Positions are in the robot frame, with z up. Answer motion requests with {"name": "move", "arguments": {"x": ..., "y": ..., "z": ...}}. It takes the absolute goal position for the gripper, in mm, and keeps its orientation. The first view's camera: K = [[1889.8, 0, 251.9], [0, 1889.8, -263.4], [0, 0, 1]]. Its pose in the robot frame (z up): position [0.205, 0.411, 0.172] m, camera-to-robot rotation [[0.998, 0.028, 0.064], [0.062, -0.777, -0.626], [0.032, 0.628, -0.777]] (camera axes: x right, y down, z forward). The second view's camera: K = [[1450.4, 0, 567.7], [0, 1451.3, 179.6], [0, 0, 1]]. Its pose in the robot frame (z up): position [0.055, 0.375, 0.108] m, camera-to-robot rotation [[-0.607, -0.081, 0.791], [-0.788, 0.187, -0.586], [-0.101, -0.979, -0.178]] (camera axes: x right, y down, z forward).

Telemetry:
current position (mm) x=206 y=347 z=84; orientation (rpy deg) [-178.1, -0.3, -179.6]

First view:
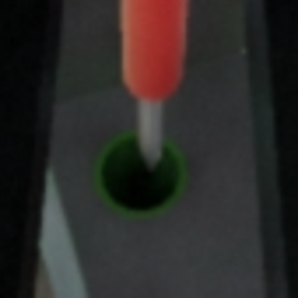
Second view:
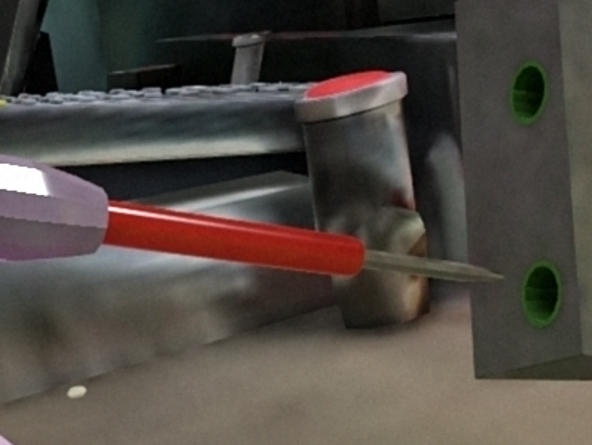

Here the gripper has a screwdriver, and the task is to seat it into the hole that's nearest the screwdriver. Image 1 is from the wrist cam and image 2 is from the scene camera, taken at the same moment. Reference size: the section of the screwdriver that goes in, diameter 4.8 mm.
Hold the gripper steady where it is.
{"name": "move", "arguments": {"x": 206, "y": 347, "z": 84}}
